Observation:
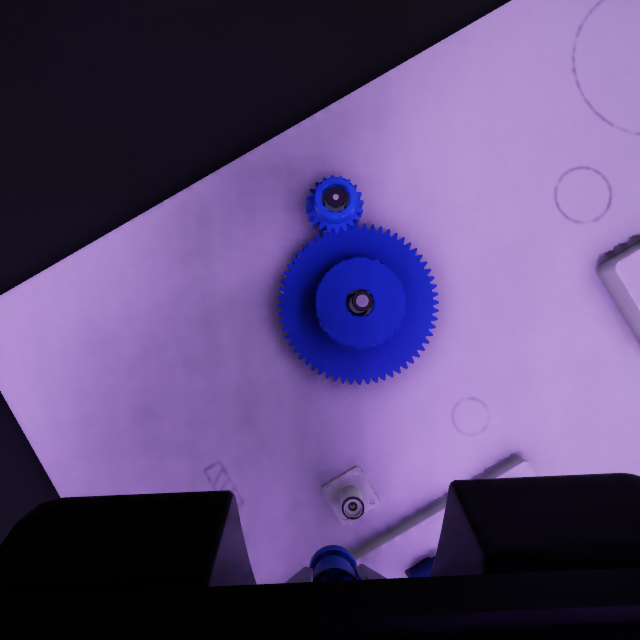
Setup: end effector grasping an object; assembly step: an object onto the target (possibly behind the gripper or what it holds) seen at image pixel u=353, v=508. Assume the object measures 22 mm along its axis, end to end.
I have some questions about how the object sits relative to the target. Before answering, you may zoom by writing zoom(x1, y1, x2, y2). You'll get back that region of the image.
zoom(280, 480, 410, 610)
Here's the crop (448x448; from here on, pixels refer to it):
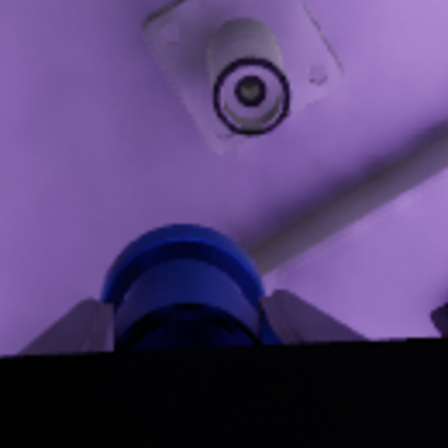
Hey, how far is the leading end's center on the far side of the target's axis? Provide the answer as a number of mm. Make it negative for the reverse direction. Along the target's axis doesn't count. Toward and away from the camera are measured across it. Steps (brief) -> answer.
Leading end at [182, 305], target at [251, 98]
Gap along the axis ≈ 33.4 mm
Pushed straight on, it lands at [175, 164]
Its miss has a component of 57.4 px away from the camera
Scale that way ≈ 9.47 px/mm
Offset = 57.4 / 9.47 = 6.1 mm
Answer: 6.1
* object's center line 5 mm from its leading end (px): [184, 332]
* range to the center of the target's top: 20.4 cm
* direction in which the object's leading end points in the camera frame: [0.00, 0.03, 1.00]
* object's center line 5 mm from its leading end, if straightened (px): [184, 332]
